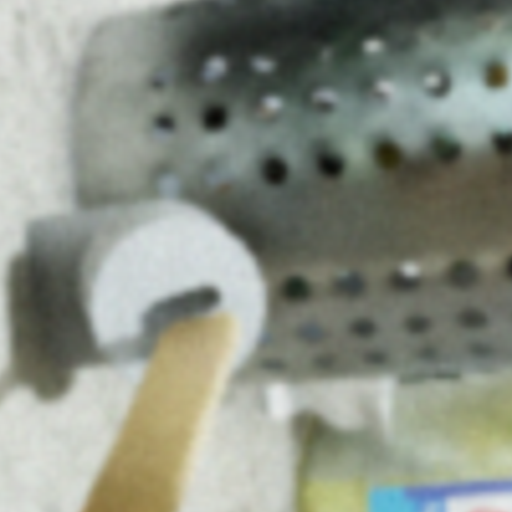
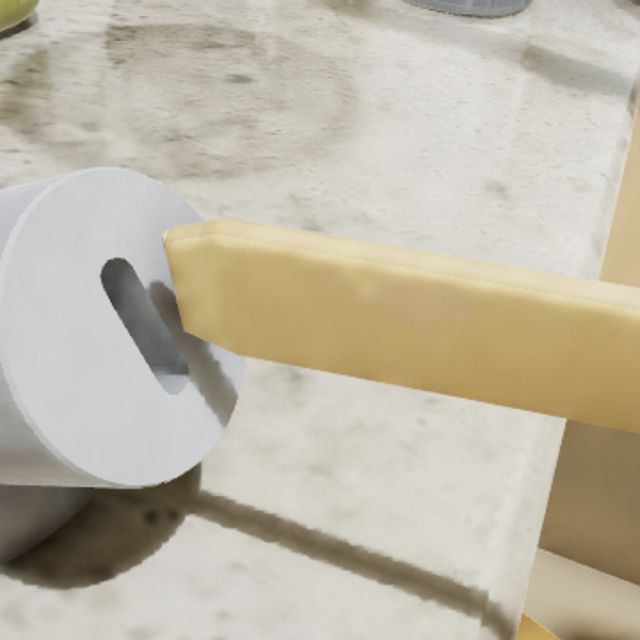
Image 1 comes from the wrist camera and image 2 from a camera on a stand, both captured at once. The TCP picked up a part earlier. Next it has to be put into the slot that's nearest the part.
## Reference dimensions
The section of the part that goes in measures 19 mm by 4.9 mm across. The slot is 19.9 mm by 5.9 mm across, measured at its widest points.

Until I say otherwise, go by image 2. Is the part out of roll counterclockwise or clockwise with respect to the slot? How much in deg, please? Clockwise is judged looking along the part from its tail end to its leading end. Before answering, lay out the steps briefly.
Across its leading end, its midline runs from (163, 226) to (187, 327)
Matched to the slot, that would run from (162, 227) to (187, 327)
So it's rolled about 1° clockwise
Final answer: clockwise, 1°
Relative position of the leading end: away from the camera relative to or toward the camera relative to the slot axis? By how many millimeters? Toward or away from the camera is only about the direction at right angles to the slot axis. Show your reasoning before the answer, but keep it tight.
Image 2: leading end at (175, 279), slot at (147, 328)
Image 1: leading end at (204, 323), slot at (178, 308)
Let g be the gap along the axis, d the offset away from image 2's camera, and s the offset downward in image 2
s ≈ -5.7 mm
In image 2 it looks 4.2 mm out along the axis: 0.71 g + 0.71 d + 0.03 s = 4.2
In image 1 it looks 3.1 mm across the axis (right is positive): -0.7 d - 0.72 s = 3.1
Solving: g = 4.7 mm, d = 1.4 mm
Final answer: away, 1.4 mm
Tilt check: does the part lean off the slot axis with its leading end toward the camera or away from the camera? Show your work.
If it were straight, the part would be seen about 48° from end-on
It's seen about 56° from end-on
Its tail end leans 56 - 48 = 8° away from the camera, so its leading end points toward the camera
Final answer: toward
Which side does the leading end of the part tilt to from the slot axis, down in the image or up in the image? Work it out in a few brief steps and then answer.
Leading end at (175, 279)
30 mm back along its center line: (400, 321)
If it were straight, that would be at (387, 250)
The difference has a component of 72.9 px down in the image
At about 9.05 px/mm, that's 72.9 / 9.05 = 8.1 mm
Its tail end leans asin(8.1 / 30) = 16° that way, so its leading end points up in the image
Final answer: up
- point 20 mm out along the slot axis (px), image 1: (192, 329)
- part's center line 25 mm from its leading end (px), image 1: (190, 362)
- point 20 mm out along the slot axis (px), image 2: (275, 316)
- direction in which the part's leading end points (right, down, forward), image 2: [-0.94, -0.20, 0.26]
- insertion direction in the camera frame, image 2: [-0.90, 0.04, 0.44]
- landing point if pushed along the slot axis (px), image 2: (148, 283)
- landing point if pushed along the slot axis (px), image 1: (201, 318)
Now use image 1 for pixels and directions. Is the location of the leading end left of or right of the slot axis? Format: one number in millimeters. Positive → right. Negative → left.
5.6
